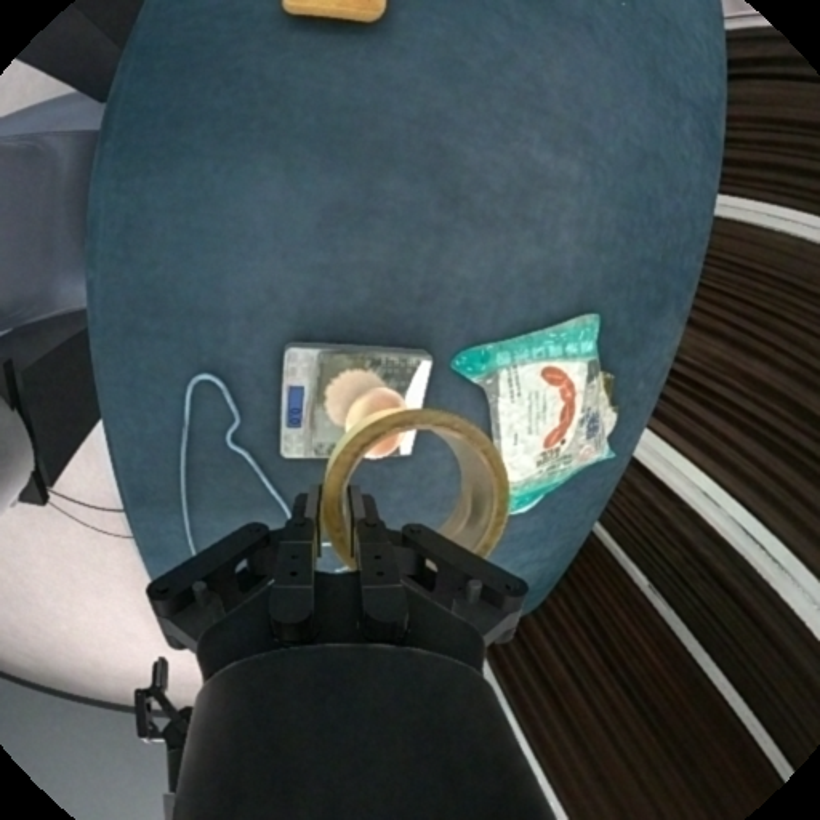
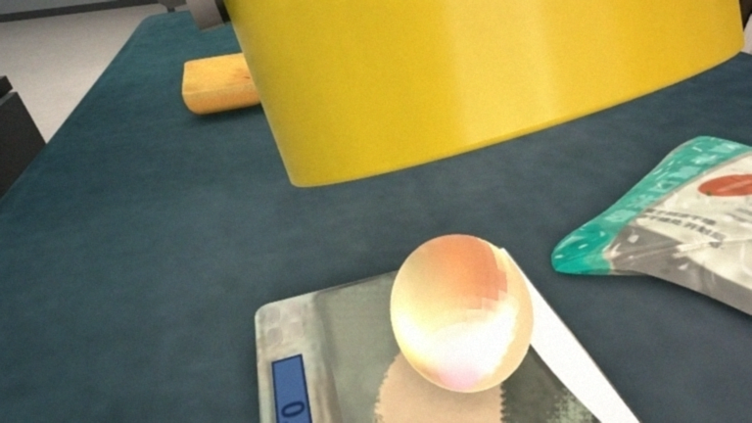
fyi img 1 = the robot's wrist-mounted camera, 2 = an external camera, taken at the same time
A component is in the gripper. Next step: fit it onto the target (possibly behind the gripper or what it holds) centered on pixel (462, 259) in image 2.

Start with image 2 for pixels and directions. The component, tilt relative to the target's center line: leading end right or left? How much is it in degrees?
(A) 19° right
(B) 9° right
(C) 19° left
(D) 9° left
A
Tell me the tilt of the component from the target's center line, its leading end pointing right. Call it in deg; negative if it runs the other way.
19
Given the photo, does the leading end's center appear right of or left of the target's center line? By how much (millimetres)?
2.9 mm right
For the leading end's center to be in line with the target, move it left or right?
left
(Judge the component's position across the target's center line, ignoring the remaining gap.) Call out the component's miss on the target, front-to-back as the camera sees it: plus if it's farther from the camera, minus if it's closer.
-2.1 mm
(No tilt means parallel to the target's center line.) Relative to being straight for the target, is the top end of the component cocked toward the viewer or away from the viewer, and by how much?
Away from the viewer, 20°
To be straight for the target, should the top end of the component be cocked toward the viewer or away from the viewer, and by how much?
Toward the viewer, 20°
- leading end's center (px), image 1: (403, 485)
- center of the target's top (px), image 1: (383, 440)
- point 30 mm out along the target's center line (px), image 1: (393, 463)
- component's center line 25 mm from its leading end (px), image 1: (411, 494)
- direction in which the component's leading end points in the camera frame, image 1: [-0.21, -0.02, 0.98]
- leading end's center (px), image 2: (484, 118)
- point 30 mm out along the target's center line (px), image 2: (468, 182)
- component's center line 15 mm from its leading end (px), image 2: (468, 59)
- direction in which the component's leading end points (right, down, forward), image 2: [0.31, 0.93, 0.20]
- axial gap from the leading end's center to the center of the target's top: 50.7 mm
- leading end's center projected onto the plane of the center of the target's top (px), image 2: (471, 265)
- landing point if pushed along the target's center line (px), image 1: (384, 443)
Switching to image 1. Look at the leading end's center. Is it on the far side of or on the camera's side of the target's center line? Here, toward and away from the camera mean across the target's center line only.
far side
